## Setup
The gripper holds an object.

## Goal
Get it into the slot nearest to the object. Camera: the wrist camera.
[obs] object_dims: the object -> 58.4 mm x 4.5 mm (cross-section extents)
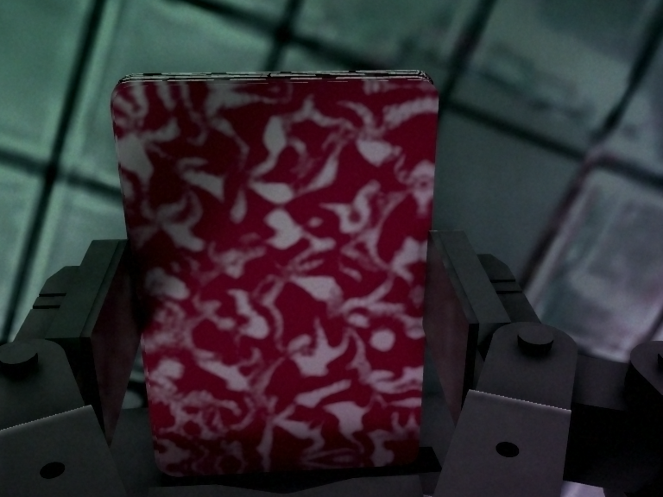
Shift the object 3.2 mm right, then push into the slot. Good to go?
Not yet. Tilt the object's rear end 3° to the far side, pivoting on its leading end. Then make that move, and slide it straight in.
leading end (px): [288, 464]
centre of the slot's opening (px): [302, 466]
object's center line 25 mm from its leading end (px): [285, 373]
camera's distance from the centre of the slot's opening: 18.2 cm
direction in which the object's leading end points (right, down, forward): [0.00, 0.90, 0.44]
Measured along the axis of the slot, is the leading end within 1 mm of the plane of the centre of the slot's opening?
yes
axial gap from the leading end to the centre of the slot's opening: 0.9 mm
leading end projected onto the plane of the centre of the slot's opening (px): [288, 468]
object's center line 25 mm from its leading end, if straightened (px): [284, 369]
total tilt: 3°
